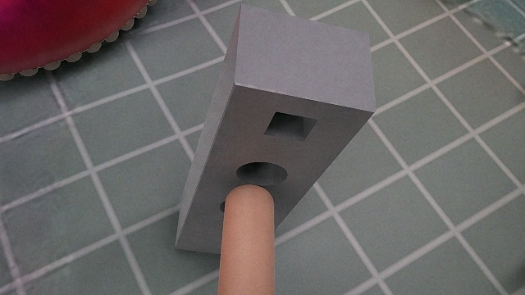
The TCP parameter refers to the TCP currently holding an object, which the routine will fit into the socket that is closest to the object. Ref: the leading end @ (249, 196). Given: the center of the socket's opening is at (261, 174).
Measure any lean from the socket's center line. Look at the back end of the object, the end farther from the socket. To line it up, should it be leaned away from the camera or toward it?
Away
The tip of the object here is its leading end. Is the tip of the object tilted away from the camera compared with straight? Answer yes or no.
yes
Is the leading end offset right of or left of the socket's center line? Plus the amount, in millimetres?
left, 3.5 mm
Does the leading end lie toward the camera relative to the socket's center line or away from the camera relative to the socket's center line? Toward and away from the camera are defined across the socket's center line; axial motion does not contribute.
away
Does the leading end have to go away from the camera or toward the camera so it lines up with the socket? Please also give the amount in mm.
toward, 8.0 mm
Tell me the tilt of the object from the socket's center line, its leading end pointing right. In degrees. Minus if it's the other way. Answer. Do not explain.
-1
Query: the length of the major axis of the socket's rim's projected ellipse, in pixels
51 px
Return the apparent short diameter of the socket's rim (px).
24 px
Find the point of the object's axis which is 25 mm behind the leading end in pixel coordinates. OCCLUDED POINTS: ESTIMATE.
(247, 260)
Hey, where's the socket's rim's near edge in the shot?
(262, 162)
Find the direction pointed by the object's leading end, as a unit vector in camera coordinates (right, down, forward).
[0.01, -0.67, 0.74]
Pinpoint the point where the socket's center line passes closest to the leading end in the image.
(261, 186)
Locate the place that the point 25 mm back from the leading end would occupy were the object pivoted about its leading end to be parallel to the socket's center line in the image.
(245, 271)
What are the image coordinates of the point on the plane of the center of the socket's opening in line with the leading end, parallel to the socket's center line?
(250, 184)
